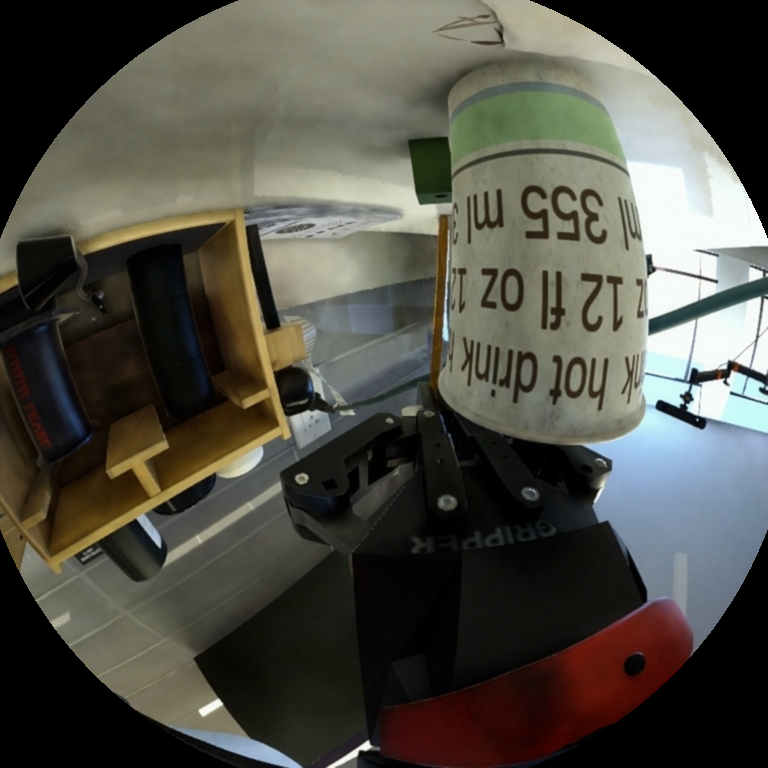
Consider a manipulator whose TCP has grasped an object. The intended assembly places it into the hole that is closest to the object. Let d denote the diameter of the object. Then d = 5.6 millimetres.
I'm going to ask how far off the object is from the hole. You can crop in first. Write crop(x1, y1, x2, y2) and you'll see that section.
crop(390, 170, 490, 270)
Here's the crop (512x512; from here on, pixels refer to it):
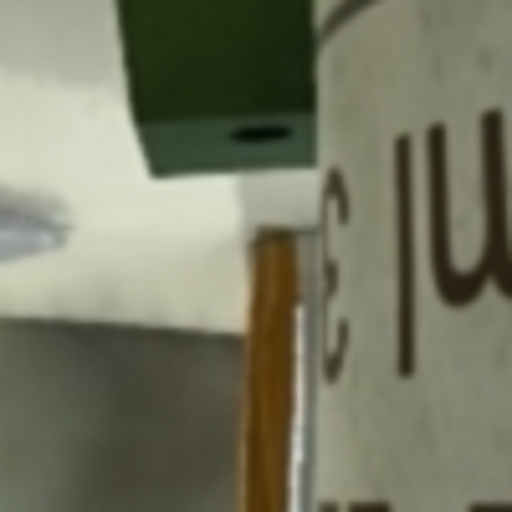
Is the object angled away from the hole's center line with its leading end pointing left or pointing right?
Right
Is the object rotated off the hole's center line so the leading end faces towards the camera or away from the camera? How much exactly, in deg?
Away, 4°
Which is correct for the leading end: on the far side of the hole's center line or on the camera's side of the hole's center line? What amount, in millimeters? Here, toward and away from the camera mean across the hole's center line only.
Unclear from this view: probably between 5 mm to the camera's side and 5 mm to the far side. A closer look or another angle would help.
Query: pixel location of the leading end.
[276, 226]
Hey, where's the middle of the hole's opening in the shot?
[260, 134]
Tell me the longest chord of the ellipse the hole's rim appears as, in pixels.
67 px
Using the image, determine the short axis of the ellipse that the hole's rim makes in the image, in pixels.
14 px
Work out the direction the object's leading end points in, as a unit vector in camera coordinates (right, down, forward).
[0.02, -0.93, -0.37]
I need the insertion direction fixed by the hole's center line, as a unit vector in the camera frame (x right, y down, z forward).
[-0.11, -0.91, -0.40]
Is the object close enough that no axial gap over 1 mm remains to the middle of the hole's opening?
No
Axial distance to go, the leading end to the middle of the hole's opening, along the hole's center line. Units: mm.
10 mm
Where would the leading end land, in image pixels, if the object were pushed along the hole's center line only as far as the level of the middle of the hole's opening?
[265, 135]
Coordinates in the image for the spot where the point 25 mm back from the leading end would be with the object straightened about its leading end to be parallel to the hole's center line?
[300, 465]
